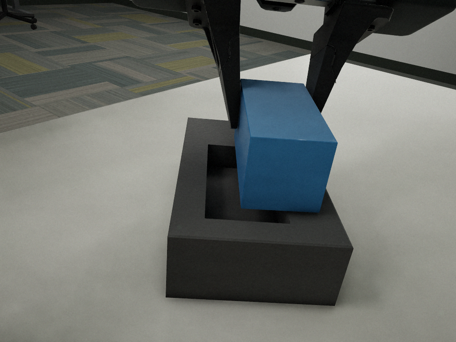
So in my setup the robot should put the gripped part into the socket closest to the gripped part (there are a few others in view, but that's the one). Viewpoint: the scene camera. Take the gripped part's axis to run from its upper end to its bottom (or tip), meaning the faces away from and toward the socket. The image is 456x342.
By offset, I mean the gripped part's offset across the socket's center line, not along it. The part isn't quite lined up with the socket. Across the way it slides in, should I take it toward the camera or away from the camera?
toward

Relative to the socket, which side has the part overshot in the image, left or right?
Right

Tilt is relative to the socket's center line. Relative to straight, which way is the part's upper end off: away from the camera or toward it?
Its upper end is off toward the camera.
